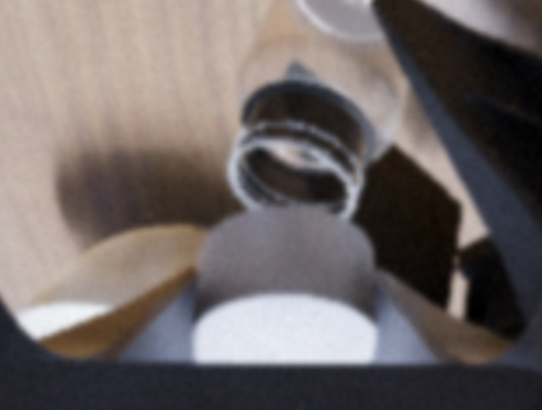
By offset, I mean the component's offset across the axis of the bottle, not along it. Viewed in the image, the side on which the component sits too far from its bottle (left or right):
Right

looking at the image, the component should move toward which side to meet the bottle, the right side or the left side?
the left side

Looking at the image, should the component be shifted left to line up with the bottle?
Yes

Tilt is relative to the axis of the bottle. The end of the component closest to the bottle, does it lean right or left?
It leans left.

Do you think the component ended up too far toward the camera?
Yes

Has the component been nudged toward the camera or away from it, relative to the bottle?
Toward it
